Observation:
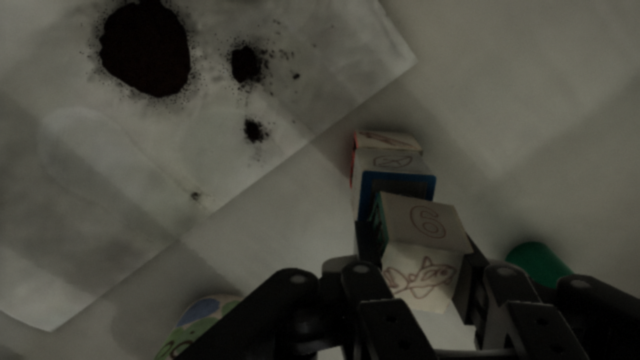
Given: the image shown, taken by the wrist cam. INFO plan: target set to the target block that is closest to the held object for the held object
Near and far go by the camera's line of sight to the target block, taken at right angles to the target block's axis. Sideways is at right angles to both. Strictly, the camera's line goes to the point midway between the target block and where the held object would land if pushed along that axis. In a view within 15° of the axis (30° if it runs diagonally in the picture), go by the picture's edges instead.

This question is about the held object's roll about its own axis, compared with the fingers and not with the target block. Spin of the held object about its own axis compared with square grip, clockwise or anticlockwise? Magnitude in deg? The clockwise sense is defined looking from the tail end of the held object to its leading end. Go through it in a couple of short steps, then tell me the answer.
Across its leading end, its midline runs from [368, 220] to [439, 233]
Square in the fingers, that would run from [367, 226] to [441, 227]
So it's rolled about 12° clockwise
Final answer: Clockwise, 12°
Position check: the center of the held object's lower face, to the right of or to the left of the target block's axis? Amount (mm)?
Right, 0.6 mm
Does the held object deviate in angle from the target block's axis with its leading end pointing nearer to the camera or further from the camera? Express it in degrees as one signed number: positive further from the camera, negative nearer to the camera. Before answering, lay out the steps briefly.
If it were straight, the held object would be seen about 31° from end-on
It's seen about 39° from end-on
Its tail end leans 39 - 31 = 8° further from the camera, so its leading end points nearer to the camera
Final answer: -8
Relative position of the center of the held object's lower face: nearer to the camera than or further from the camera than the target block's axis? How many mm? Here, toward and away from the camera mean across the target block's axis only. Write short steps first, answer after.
Leading end at [404, 226], target block at [395, 206]
Gap along the axis ≈ 3.9 mm
Pushed straight on, it lands at [402, 222]
Its miss has a component of 17.2 px further from the camera
Scale that way ≈ 2.15 px/mm
Offset = 17.2 / 2.15 = 8.0 mm
Final answer: Further, 8.0 mm
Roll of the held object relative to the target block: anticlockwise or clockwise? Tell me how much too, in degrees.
Clockwise, 8°
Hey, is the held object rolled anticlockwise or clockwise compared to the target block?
Clockwise
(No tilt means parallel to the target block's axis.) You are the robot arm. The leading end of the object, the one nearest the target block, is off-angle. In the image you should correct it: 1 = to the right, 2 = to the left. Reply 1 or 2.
2
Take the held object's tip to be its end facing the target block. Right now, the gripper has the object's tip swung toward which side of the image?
Right
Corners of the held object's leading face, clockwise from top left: [379, 189], [453, 204], [426, 260], [359, 247]
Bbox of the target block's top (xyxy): [354, 170, 438, 240]
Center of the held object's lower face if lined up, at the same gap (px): [396, 210]
